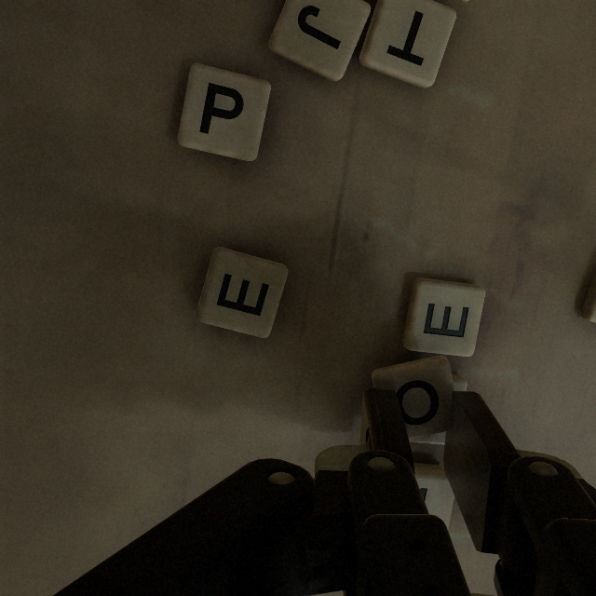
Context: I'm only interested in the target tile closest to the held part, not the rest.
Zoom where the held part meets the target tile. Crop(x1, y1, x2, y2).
crop(260, 310, 480, 530)
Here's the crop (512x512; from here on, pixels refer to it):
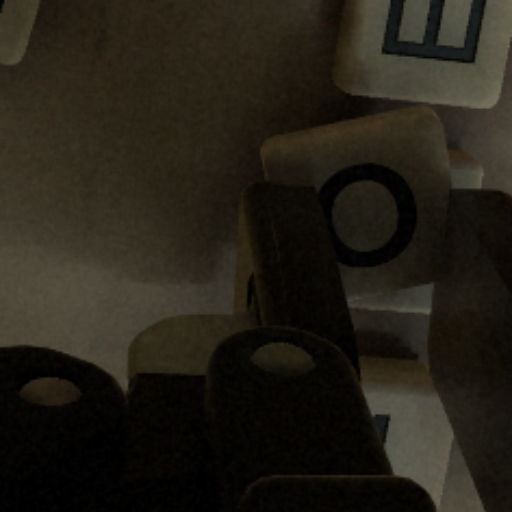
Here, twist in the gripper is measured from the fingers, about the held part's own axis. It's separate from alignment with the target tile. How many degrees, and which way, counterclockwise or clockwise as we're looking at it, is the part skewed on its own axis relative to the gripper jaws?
14 degrees counterclockwise
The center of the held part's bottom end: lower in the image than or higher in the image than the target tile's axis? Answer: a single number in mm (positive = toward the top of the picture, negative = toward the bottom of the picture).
6.8
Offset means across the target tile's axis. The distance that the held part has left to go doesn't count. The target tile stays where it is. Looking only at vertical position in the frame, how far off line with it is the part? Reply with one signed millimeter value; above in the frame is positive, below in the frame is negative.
+6.8 mm
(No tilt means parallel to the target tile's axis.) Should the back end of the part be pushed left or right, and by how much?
Right, 7°
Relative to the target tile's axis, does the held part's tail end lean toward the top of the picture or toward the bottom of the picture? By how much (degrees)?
down, 4°
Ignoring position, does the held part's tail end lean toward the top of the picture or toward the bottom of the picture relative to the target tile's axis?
down
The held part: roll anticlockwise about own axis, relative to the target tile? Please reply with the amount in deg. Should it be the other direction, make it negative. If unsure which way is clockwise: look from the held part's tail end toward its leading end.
21
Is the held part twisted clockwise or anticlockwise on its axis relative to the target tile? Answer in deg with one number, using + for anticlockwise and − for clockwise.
21
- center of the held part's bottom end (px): (359, 200)
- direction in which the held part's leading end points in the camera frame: [-0.04, -0.25, 0.97]
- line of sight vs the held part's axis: 26°
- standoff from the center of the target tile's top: 7.1 mm
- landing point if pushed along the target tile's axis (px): (339, 180)
